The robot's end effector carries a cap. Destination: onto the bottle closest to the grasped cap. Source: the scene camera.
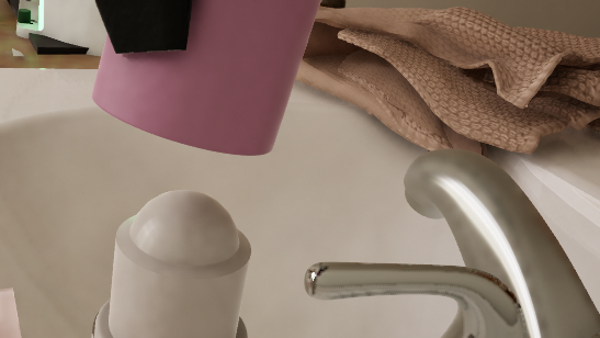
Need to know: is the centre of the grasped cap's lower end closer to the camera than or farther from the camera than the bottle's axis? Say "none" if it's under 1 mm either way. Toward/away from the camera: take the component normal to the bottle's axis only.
Closer

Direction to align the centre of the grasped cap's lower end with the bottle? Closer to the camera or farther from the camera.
Farther

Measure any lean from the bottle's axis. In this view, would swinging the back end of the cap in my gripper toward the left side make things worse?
No

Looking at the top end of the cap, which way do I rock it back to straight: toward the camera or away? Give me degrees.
Toward the camera, 9.0°

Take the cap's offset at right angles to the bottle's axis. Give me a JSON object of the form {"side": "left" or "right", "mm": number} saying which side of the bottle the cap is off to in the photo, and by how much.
{"side": "left", "mm": 3}

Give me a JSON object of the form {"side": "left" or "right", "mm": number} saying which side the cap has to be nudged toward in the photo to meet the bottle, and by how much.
{"side": "right", "mm": 3}

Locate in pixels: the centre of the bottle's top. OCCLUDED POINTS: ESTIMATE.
[190, 196]

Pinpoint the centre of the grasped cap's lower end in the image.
[183, 121]

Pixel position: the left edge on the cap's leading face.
[92, 94]

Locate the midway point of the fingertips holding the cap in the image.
[207, 38]

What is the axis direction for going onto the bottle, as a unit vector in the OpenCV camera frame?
[-0.12, 0.86, 0.49]

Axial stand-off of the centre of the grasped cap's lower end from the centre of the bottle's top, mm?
20 mm

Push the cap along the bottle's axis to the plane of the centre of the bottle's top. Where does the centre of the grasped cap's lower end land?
[172, 209]
